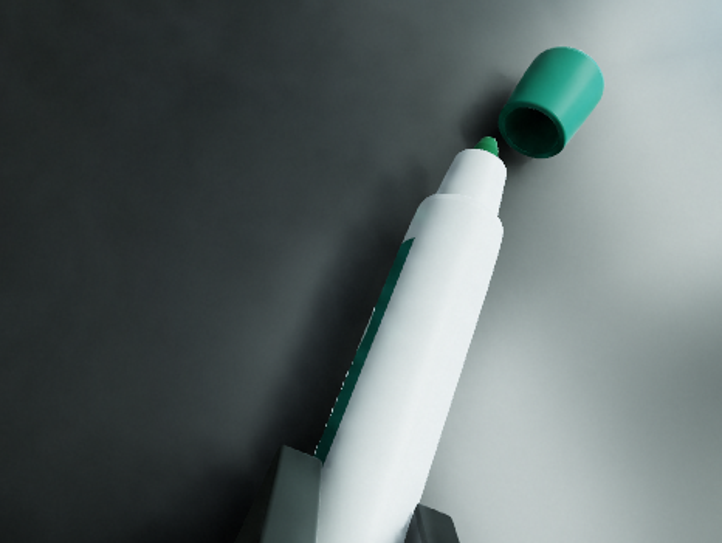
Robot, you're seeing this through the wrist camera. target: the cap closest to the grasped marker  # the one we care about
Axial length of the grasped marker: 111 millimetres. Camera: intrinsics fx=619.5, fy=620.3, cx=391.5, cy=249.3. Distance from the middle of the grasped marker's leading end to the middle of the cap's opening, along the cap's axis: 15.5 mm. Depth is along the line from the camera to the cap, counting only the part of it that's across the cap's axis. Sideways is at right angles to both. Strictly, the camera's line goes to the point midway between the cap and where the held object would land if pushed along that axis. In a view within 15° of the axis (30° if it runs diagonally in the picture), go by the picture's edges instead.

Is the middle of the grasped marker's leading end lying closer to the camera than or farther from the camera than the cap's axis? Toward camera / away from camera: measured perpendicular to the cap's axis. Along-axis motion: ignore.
Closer
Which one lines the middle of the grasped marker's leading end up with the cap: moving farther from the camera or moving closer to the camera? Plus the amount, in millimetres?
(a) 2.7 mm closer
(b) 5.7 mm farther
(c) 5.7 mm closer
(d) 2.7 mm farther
b
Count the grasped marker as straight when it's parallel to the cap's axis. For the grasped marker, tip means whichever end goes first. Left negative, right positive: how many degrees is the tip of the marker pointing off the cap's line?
-14°
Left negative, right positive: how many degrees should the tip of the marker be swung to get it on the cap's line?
14°
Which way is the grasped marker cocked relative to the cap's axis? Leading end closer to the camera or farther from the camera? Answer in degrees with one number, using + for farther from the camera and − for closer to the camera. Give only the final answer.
-3
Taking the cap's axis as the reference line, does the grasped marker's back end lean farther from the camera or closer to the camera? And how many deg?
Farther, 3°
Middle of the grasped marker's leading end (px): [489, 141]
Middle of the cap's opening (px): [530, 131]
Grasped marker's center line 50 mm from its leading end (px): [411, 353]
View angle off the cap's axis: 43°
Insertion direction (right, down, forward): [0.55, -0.67, 0.51]
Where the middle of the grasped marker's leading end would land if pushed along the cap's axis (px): [522, 100]
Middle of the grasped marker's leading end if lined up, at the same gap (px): [499, 172]
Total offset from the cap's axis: 8.1 mm
